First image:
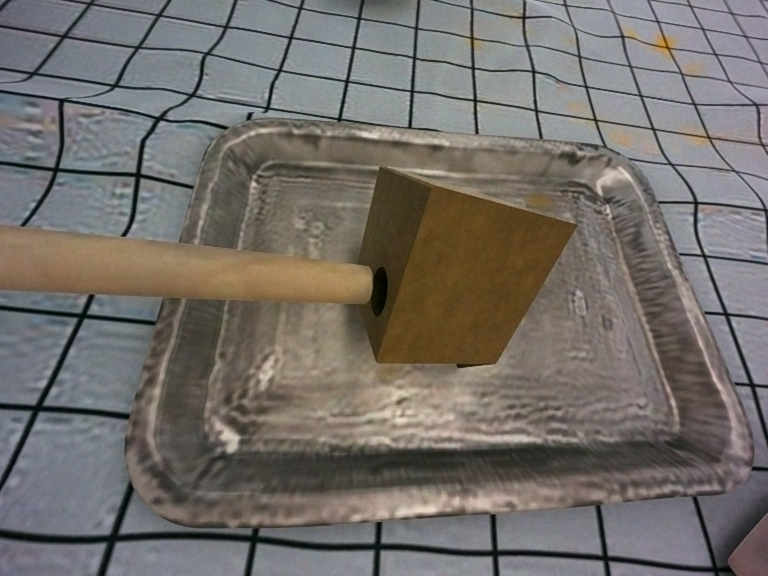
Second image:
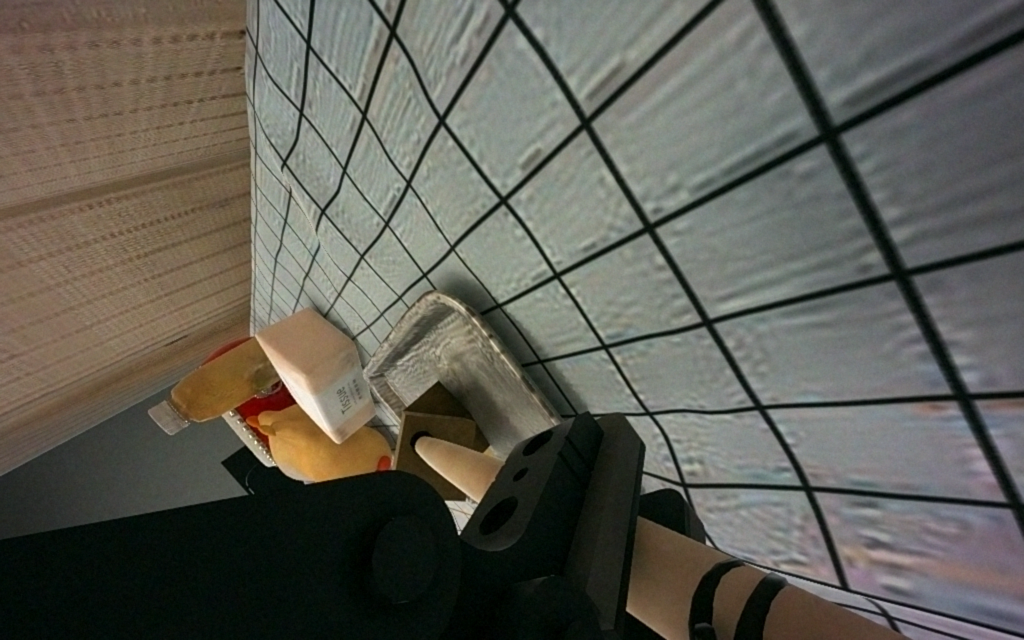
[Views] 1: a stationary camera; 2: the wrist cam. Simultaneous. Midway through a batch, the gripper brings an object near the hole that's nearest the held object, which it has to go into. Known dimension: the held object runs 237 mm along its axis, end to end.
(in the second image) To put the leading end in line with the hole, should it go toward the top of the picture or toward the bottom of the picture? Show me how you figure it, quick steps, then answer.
Leading end at (424, 445), hole at (422, 443)
Gap along the axis ≈ 2.9 mm
Pushed straight in, it lands at (424, 445)
Its miss has a component of 2.1 px toward the bottom of the picture
Scale that way ≈ 1.63 px/mm
Offset = 2.1 / 1.63 = 1.3 mm
=> up
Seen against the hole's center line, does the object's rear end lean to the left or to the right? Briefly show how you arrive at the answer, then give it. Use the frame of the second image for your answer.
Leading end at (424, 445)
50 mm back along its center line: (439, 454)
If it were straight, that would be at (433, 459)
The difference has a component of 6.2 px to the right
At about 1.98 px/mm, that's 6.2 / 1.98 = 3.1 mm
Its rear end leans asin(3.1 / 50) = 4° that way, so its leading end points to the left
=> right
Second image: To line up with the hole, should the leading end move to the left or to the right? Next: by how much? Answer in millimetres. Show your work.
Leading end at (424, 445), hole at (422, 443)
Gap along the axis ≈ 2.9 mm
Pushed straight in, it lands at (424, 445)
Its miss has a component of 1.7 px to the right
Scale that way ≈ 1.6 px/mm
Offset = 1.7 / 1.6 = 1.1 mm
=> 1.1 mm left
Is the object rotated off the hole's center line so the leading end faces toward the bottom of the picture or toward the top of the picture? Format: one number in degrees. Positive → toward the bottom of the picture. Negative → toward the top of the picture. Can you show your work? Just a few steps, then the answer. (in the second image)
Leading end at (424, 445)
50 mm back along its center line: (439, 454)
If it were straight, that would be at (433, 459)
The difference has a component of 5.1 px toward the top of the picture
At about 2.05 px/mm, that's 5.1 / 2.05 = 2.5 mm
Its rear end leans asin(2.5 / 50) = 3° that way, so its leading end points toward the bottom of the picture
=> 3
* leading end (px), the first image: (369, 285)
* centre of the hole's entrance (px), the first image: (378, 291)
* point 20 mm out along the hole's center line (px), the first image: (311, 284)
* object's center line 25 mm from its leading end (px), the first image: (282, 278)
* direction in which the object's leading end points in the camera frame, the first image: [0.96, 0.08, 0.27]
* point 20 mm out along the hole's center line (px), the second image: (425, 447)
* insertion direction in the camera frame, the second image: [-0.31, 0.17, 0.93]
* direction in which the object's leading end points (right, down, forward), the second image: [-0.37, 0.22, 0.90]
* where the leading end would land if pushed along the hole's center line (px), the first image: (378, 286)
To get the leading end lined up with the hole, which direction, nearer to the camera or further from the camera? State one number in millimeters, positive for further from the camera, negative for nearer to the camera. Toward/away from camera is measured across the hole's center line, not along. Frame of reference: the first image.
-0.5
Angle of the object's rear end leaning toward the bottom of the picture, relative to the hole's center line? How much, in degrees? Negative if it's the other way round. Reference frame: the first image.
1
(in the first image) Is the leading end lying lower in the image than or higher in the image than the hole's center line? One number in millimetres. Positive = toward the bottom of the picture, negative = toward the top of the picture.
-1.6
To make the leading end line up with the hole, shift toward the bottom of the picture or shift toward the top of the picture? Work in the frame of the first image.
down
